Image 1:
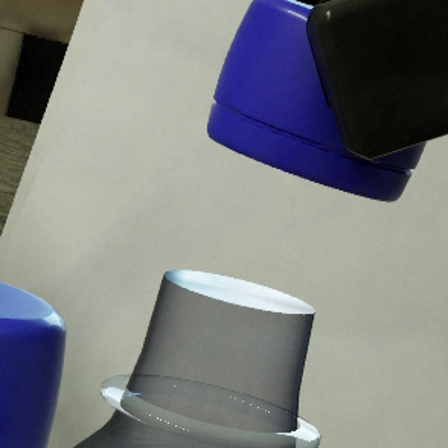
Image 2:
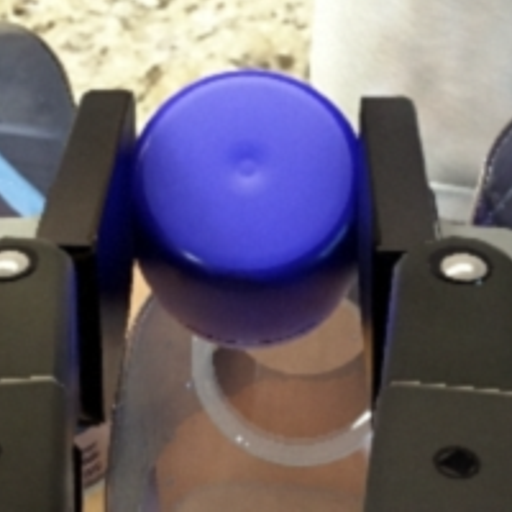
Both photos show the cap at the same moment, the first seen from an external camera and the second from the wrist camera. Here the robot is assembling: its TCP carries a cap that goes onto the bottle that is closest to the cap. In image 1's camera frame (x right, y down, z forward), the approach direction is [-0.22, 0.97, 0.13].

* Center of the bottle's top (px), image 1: (239, 291)
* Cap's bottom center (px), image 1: (301, 168)
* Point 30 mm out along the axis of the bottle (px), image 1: (287, 92)
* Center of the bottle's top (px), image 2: (302, 297)
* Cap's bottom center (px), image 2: (250, 241)
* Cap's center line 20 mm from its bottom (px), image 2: (247, 174)
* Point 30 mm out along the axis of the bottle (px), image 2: (311, 188)
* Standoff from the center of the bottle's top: 0.0204 m
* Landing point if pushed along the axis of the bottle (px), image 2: (248, 312)
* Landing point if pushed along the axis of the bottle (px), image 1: (267, 305)

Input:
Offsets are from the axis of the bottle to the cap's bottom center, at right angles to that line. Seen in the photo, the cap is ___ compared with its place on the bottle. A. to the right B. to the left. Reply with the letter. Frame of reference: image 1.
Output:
A

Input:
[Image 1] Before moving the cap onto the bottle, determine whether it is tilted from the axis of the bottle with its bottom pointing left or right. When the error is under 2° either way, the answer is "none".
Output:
Left

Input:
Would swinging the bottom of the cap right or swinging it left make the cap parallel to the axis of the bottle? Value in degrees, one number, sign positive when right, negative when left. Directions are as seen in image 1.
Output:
6

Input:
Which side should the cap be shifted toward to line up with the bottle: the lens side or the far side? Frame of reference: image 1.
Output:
the far side

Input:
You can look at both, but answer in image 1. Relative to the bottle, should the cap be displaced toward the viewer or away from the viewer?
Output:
Away from the viewer

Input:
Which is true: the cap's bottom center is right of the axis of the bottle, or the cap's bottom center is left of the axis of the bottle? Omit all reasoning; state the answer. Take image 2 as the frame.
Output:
Left

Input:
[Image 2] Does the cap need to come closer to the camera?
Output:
No.

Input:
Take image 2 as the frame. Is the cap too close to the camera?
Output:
Yes.

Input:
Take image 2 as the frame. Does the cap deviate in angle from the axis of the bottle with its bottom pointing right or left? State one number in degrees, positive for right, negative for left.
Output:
1

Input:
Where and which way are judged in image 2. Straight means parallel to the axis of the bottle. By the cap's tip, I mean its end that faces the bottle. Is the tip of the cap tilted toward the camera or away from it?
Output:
away

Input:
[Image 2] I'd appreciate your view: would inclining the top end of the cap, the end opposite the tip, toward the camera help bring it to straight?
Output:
No
